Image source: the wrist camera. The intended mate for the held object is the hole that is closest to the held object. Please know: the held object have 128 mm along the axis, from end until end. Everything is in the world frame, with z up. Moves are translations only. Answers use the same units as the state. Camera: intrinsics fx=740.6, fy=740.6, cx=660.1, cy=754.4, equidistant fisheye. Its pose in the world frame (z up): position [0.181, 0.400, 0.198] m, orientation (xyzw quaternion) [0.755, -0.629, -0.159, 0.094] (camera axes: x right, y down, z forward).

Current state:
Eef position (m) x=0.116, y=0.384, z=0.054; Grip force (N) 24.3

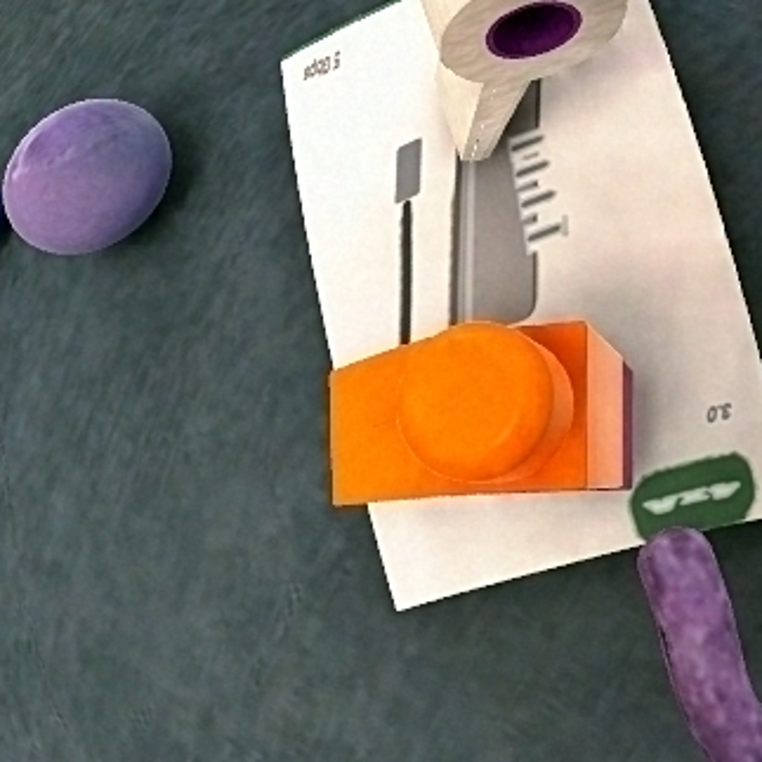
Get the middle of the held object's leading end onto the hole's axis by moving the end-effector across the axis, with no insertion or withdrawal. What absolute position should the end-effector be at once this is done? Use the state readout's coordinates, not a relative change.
x=0.120, y=0.377, z=0.058
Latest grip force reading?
24.3 N
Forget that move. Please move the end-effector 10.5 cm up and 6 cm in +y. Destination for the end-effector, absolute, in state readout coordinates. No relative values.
x=0.116, y=0.444, z=0.159
